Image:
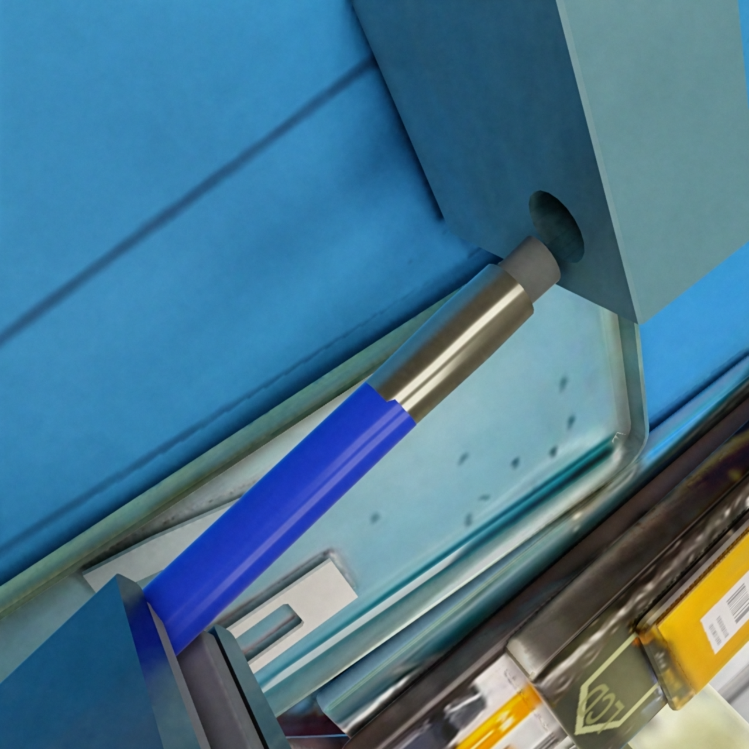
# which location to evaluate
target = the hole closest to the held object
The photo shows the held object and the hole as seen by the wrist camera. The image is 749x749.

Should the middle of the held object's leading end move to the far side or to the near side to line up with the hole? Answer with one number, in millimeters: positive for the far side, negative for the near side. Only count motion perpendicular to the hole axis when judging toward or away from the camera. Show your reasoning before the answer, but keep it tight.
Leading end at (542, 258), hole at (555, 227)
Gap along the axis ≈ 1.8 mm
Pushed straight in, it lands at (553, 250)
Its miss has a component of 15.7 px to the far side
Scale that way ≈ 3.55 px/mm
Offset = 15.7 / 3.55 = 4.4 mm
=> -4.4

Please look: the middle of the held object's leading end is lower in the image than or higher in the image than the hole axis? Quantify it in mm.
2.2 mm lower

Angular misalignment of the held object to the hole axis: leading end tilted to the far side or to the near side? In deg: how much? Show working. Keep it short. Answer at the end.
If it were straight, the held object would be seen about 66° from end-on
It's seen about 69° from end-on
Its rear end leans 69 - 66 = 3° to the far side, so its leading end points to the near side
=> 3 degrees to the near side

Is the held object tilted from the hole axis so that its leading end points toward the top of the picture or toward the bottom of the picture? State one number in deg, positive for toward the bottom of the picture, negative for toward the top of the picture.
-6

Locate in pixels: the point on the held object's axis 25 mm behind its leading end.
(404, 389)

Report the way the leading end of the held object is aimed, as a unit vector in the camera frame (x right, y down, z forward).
[0.73, -0.68, 0.08]

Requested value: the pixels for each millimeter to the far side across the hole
3.7

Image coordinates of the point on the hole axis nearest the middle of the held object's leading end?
(544, 235)

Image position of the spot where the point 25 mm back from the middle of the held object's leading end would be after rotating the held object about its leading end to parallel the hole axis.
(391, 372)
